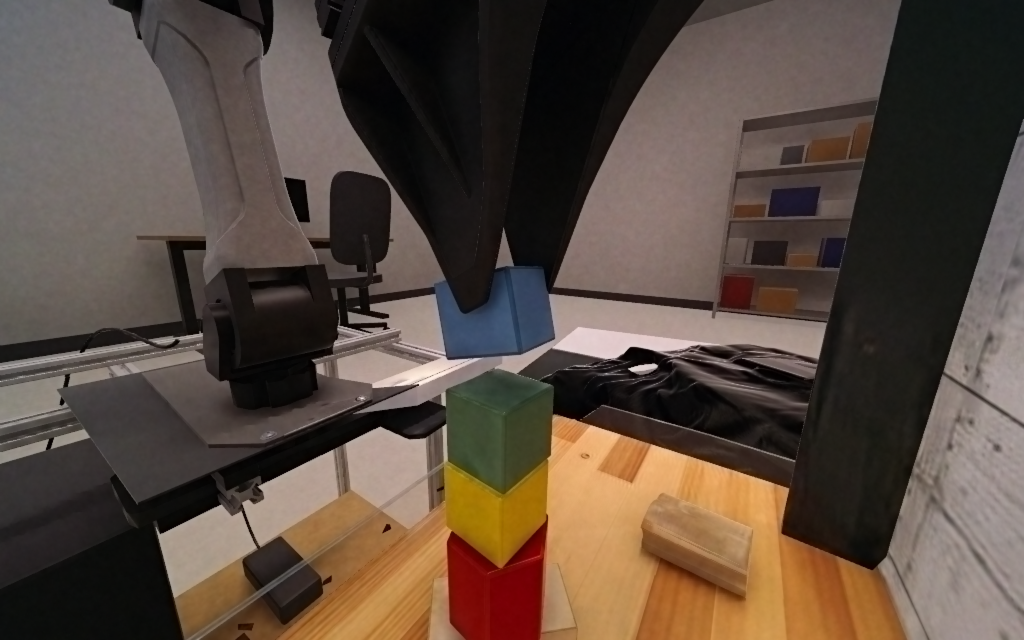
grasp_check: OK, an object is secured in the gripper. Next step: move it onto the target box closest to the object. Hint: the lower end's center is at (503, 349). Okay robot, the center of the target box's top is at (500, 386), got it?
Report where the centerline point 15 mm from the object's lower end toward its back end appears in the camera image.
(496, 308)
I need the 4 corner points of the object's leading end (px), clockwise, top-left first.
(445, 361), (489, 345), (556, 339), (521, 355)
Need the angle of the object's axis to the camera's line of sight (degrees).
82
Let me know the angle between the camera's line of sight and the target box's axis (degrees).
66
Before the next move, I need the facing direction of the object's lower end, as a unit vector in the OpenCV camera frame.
[0.16, 0.99, 0.05]
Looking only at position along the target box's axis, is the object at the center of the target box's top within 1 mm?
no
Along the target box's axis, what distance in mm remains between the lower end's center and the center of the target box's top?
14 mm
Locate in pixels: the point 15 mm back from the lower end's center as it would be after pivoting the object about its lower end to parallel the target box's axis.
(503, 309)
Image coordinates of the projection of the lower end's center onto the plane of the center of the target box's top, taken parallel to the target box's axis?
(503, 385)
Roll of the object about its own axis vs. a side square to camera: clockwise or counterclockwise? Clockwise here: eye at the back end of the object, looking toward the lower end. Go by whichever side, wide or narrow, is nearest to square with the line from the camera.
clockwise
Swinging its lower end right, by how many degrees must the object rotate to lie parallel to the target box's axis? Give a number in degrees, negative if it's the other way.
-10
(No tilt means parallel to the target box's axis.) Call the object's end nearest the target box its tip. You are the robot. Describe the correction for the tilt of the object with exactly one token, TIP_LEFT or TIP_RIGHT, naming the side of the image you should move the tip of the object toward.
TIP_LEFT
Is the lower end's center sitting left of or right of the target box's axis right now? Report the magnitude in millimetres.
1 mm right
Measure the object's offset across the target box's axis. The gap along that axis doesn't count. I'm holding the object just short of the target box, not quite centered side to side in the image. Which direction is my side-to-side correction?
Leftward.
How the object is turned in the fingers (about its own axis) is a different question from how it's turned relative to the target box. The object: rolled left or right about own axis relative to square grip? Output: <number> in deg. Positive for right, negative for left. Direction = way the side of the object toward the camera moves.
16
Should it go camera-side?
Yes.
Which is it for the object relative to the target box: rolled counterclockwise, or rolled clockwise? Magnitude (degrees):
11 degrees counterclockwise
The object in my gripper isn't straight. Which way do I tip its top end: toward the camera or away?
Toward the camera.
